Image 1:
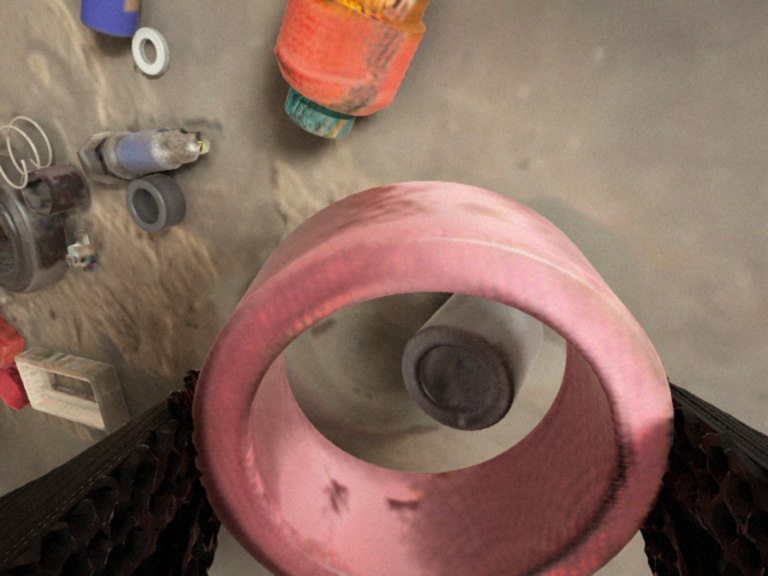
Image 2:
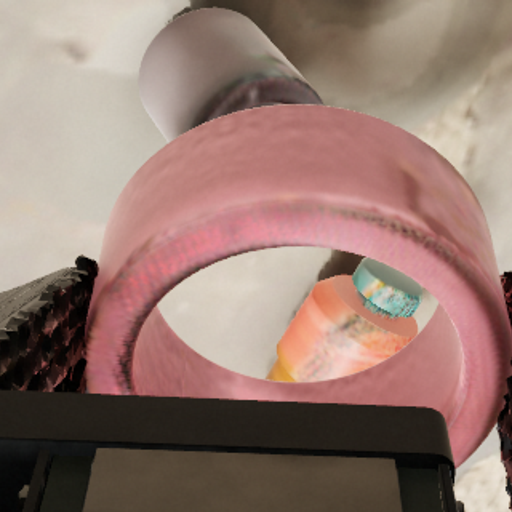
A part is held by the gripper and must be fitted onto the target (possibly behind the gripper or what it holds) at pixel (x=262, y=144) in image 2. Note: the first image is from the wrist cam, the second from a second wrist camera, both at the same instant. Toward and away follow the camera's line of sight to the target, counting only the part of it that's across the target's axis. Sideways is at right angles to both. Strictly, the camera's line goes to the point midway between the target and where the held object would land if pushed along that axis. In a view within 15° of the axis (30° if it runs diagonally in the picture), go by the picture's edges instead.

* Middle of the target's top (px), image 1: (454, 380)
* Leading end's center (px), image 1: (423, 360)
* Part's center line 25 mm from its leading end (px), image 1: (426, 444)
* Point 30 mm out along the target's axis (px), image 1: (397, 459)
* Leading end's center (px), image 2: (298, 271)
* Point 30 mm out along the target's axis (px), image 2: (334, 236)
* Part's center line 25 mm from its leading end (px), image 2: (299, 364)
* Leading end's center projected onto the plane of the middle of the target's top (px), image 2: (256, 214)
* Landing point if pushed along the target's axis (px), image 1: (457, 320)
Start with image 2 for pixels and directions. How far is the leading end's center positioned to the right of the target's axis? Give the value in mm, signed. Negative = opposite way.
-8.7
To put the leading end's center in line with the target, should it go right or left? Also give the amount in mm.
Right, 8.7 mm
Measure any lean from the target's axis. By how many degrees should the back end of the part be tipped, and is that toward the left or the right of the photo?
21°, toward the right.
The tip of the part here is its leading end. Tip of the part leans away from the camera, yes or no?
Yes
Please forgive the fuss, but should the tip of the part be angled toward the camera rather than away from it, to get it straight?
Yes
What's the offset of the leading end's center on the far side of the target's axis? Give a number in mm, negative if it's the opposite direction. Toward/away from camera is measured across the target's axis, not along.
12.8
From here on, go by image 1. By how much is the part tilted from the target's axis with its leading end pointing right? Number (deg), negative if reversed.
-21
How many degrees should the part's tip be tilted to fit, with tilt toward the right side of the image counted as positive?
21°
